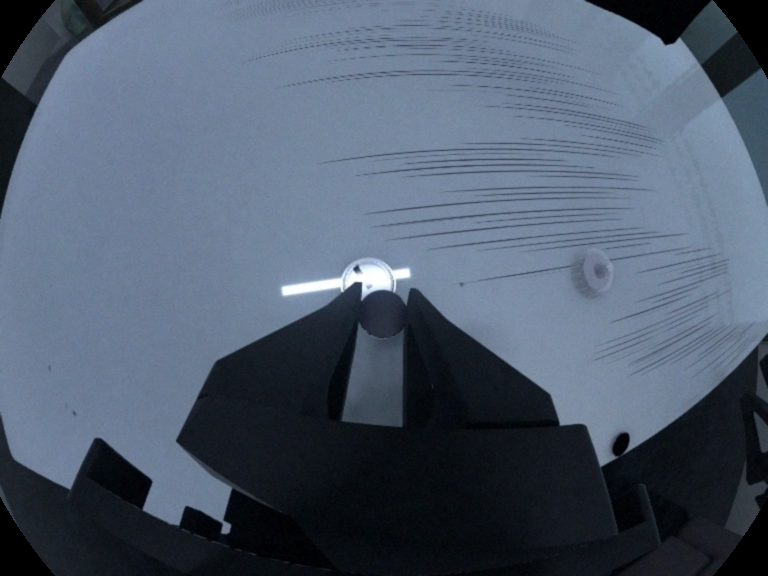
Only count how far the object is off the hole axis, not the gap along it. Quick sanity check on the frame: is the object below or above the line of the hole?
Below

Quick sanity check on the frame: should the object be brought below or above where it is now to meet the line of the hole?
Above

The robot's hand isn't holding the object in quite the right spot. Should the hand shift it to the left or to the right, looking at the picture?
It should shift it to the left.

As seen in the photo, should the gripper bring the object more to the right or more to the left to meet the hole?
It should bring it more to the left.

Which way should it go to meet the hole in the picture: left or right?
Left
